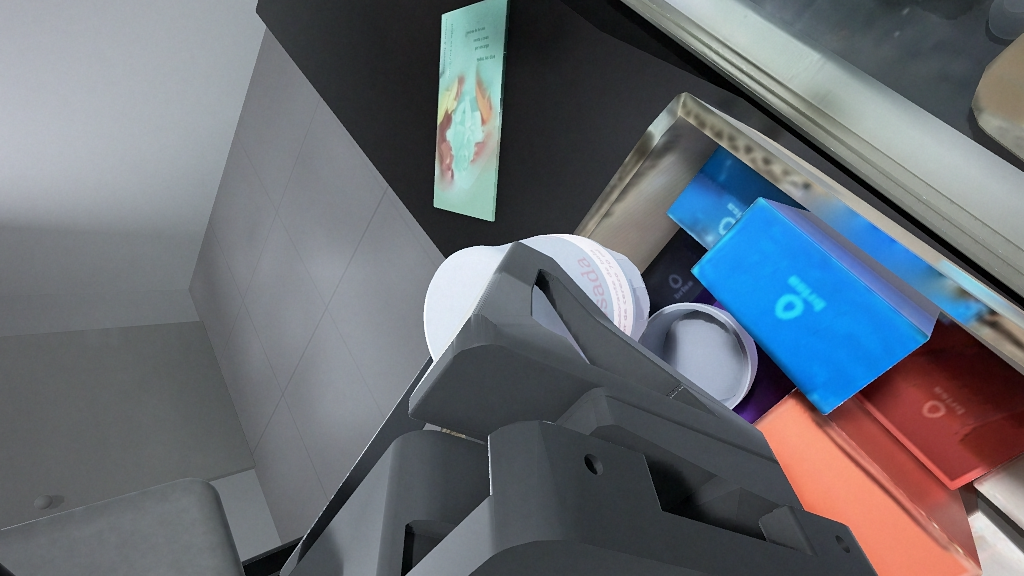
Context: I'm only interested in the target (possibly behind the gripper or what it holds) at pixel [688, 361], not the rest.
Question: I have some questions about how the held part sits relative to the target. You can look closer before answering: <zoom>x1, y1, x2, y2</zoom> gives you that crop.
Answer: <zoom>420, 90, 830, 500</zoom>
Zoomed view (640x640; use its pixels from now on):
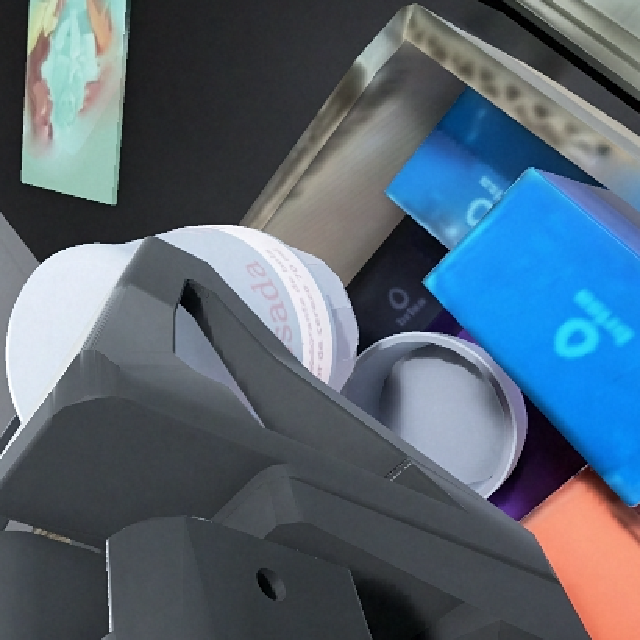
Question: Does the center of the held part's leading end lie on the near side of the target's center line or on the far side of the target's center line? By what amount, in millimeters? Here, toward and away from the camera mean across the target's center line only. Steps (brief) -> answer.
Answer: Leading end at (274, 333), target at (419, 423)
Gap along the axis ≈ 49.2 mm
Pushed straight in, it lands at (360, 323)
Its miss has a component of 29.1 px to the far side
Scale that way ≈ 3.16 px/mm
Offset = 29.1 / 3.16 = 9.2 mm
Final answer: far side, 9.2 mm
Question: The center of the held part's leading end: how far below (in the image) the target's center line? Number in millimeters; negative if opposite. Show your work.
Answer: Leading end at (274, 333), target at (419, 423)
Gap along the axis ≈ 49.2 mm
Pushed straight in, it lands at (360, 323)
Its miss has a component of 111.0 px toward the top of the picture
Scale that way ≈ 3.39 px/mm
Offset = 111.0 / 3.39 = 32.7 mm
Final answer: -32.7
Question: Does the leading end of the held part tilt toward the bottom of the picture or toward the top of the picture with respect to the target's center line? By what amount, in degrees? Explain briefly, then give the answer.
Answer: Leading end at (274, 333)
30 mm back along its center line: (209, 344)
If it were straight, that would be at (205, 341)
The difference has a component of 4.2 px toward the bottom of the picture
At about 4.35 px/mm, that's 4.2 / 4.35 = 1.0 mm
Its rear end leans asin(1.0 / 30) = 2° that way, so its leading end points toward the top of the picture
Final answer: up, 2°
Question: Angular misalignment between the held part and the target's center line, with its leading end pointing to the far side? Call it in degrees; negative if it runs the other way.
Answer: +2
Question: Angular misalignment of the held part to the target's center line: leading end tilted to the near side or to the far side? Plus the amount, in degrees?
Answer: far side, 2°
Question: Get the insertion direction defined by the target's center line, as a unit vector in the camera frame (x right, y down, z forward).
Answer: [0.66, -0.04, 0.75]
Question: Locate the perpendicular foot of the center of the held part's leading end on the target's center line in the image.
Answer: (339, 453)
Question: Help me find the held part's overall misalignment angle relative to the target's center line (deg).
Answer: 3°
